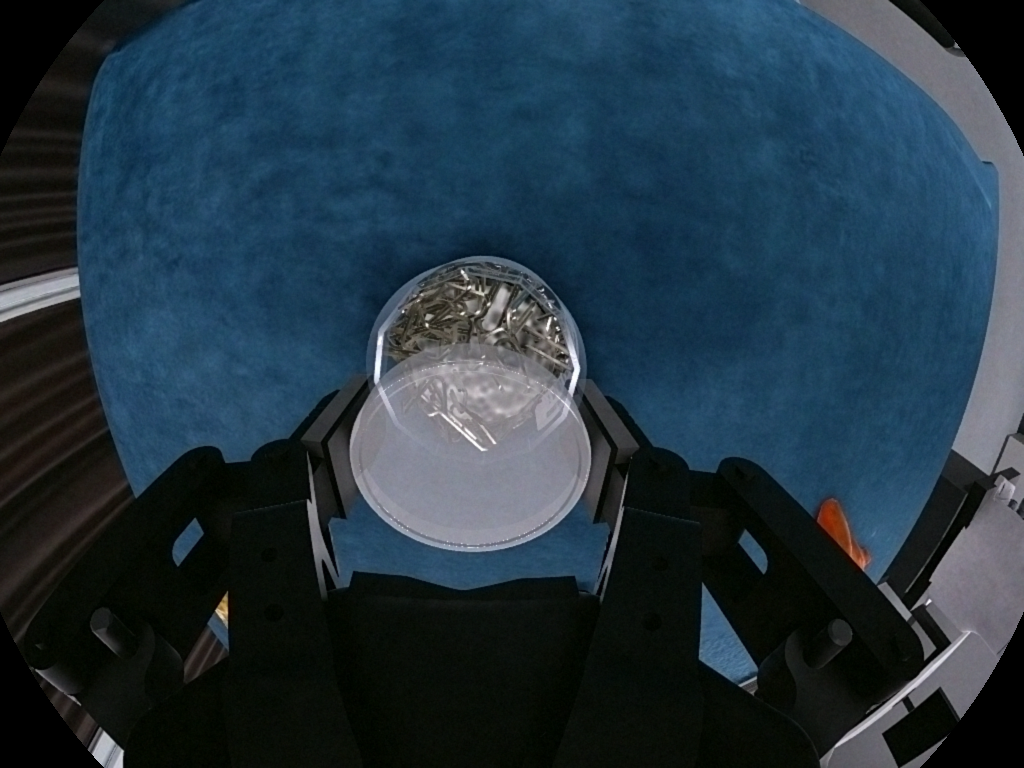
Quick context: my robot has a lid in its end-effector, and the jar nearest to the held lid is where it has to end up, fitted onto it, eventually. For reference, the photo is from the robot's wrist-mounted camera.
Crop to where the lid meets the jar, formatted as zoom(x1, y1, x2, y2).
zoom(200, 170, 640, 610)
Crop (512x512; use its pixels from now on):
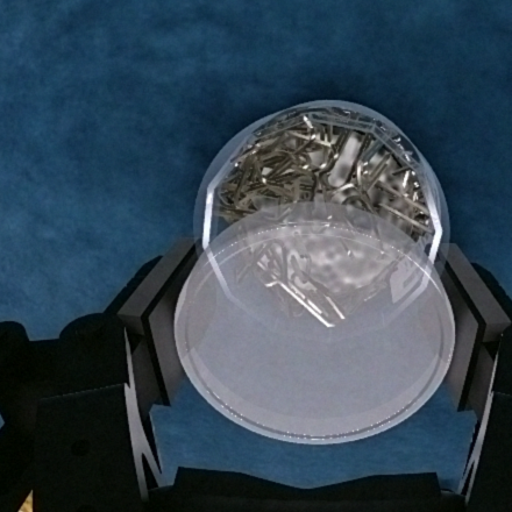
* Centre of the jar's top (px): (319, 238)
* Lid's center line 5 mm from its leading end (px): (313, 342)
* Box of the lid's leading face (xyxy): [184, 202, 446, 418]
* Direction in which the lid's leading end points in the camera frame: [-0.06, -0.43, 0.90]
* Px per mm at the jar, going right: 4.8
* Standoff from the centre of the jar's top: 4.4 mm
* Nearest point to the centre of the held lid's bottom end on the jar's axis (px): (317, 245)
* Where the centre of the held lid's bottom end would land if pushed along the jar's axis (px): (316, 318)

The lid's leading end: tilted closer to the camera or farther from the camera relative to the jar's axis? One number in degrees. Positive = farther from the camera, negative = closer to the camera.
-4

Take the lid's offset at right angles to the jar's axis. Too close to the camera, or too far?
Too far.

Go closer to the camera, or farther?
Closer.
